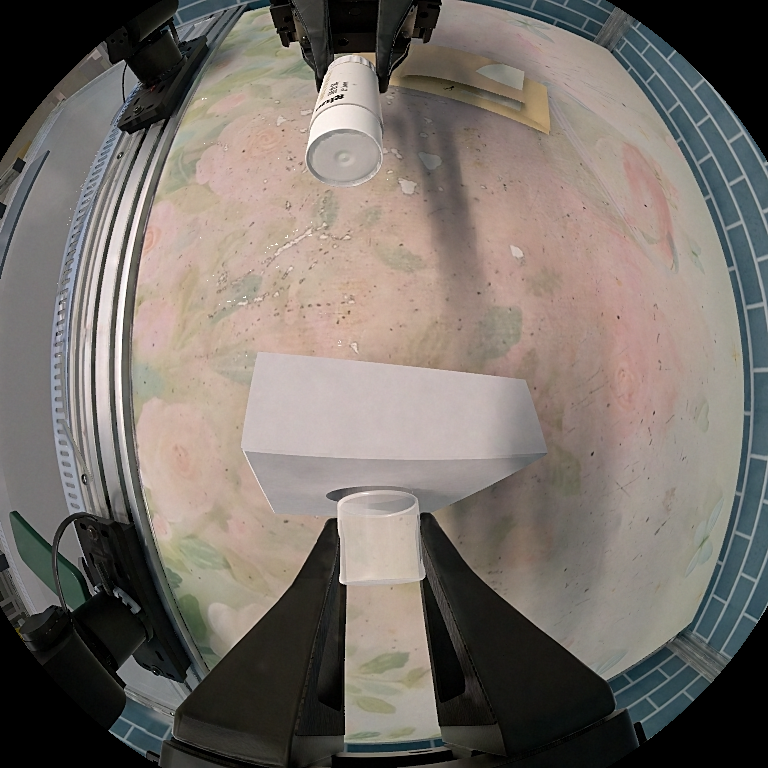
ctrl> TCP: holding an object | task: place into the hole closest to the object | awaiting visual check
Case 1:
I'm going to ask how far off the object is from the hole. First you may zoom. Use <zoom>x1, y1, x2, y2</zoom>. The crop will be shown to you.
<zoom>280, 460, 480, 660</zoom>
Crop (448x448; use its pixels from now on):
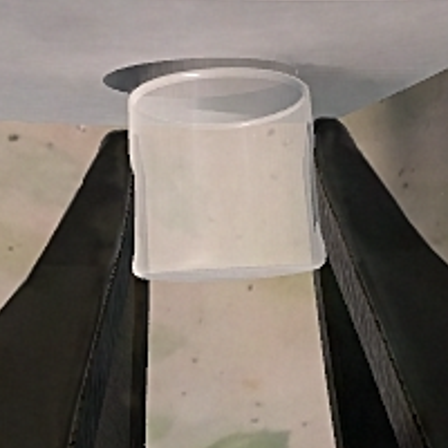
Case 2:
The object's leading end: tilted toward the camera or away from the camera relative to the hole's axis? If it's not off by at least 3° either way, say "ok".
away
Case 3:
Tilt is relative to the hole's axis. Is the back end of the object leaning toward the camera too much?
Yes
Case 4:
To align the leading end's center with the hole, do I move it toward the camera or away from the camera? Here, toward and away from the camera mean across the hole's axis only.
away
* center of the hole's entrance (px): (200, 80)
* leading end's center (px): (219, 99)
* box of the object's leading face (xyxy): [129, 67, 308, 124]
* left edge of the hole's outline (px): (104, 83)
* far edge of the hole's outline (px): (202, 97)
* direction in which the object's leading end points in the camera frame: [-0.06, -0.75, 0.66]
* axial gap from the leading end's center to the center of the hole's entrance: 3 mm
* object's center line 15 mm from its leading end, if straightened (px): (225, 202)
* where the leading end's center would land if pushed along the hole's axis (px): (217, 76)
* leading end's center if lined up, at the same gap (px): (201, 103)
